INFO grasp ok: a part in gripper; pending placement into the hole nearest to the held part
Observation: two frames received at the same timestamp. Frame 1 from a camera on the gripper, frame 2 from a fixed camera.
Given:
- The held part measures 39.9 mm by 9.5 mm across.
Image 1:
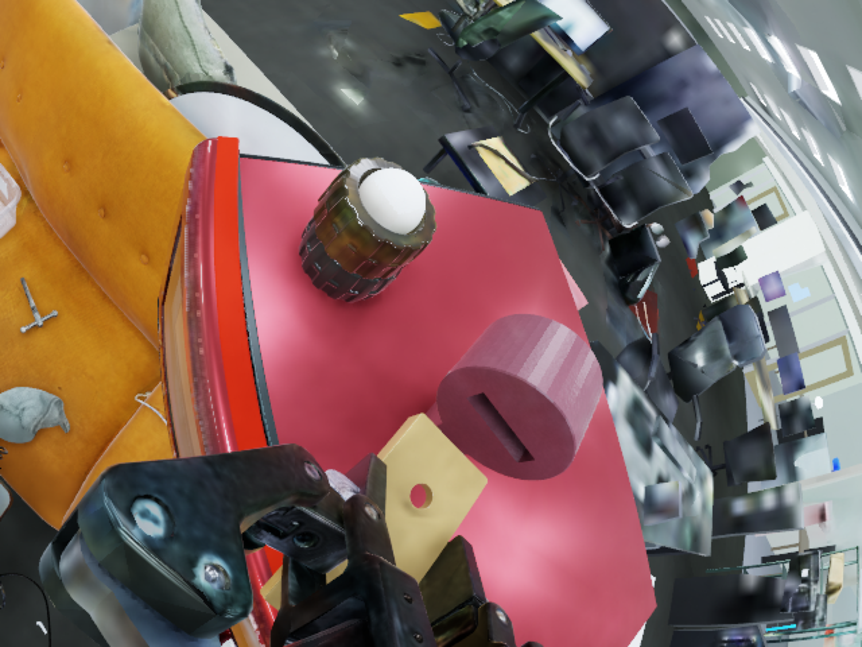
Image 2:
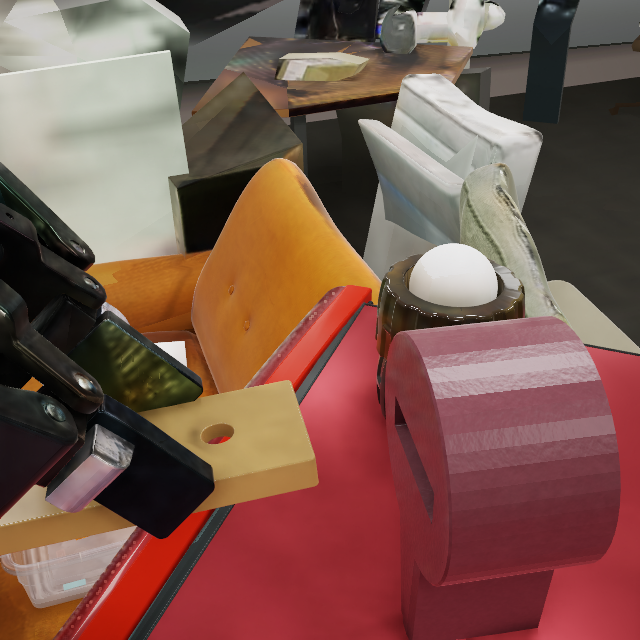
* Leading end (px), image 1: (450, 448)
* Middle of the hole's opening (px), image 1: (501, 429)
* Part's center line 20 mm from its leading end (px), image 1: (421, 487)
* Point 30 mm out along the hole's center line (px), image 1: (468, 479)
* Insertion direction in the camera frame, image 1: [0.54, -0.52, 0.67]
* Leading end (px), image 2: (304, 429)
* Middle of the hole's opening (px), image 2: (412, 456)
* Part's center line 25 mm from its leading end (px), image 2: (218, 447)
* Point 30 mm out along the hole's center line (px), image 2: (305, 469)
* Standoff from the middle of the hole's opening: 28.0 mm
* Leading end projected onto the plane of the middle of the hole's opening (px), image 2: (399, 417)
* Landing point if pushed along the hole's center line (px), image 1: (483, 403)
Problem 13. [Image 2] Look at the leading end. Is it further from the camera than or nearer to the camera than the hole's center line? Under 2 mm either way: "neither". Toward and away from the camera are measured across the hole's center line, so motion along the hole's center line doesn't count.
Further
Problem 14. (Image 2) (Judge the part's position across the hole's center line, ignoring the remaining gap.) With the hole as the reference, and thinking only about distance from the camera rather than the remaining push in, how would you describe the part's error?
Further from the camera than the target
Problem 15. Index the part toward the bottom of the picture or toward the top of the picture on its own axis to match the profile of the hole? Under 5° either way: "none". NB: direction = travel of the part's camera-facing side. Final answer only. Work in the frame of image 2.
none
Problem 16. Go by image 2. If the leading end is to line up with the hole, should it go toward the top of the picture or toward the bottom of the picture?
Down
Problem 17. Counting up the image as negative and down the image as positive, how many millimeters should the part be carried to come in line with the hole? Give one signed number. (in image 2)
+11.2 mm
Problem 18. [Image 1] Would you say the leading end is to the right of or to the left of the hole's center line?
Left
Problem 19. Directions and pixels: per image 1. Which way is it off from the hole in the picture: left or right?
Left
